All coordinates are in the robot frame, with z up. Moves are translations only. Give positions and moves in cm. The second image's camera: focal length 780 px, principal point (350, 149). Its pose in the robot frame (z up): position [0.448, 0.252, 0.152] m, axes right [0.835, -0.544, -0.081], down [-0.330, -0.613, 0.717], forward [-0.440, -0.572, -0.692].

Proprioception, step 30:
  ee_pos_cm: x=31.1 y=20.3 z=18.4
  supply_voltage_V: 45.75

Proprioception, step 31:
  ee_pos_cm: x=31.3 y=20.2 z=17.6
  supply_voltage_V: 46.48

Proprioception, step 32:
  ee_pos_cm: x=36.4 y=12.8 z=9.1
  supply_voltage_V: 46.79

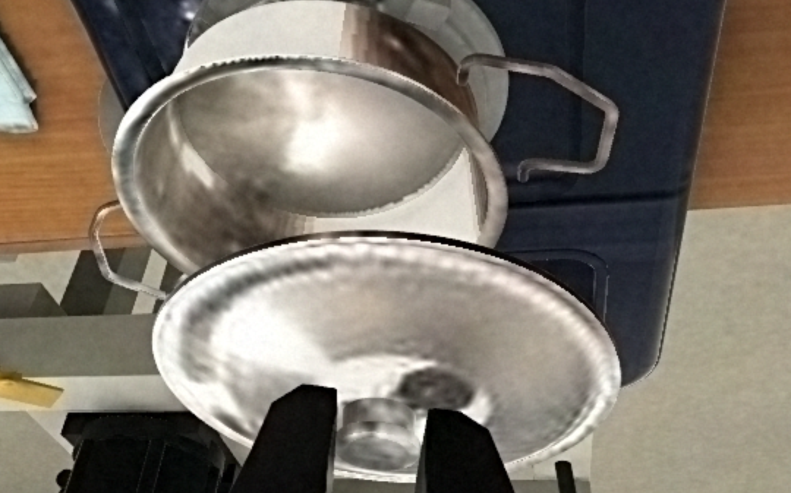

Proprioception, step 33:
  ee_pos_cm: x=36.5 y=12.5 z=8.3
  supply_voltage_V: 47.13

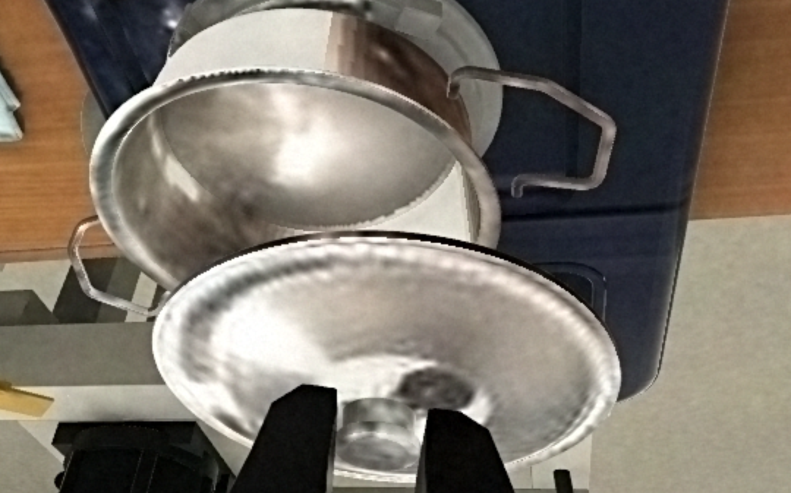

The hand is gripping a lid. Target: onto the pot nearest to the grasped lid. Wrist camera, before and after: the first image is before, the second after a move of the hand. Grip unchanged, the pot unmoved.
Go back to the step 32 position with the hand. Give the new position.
x=36.4 y=12.8 z=9.1
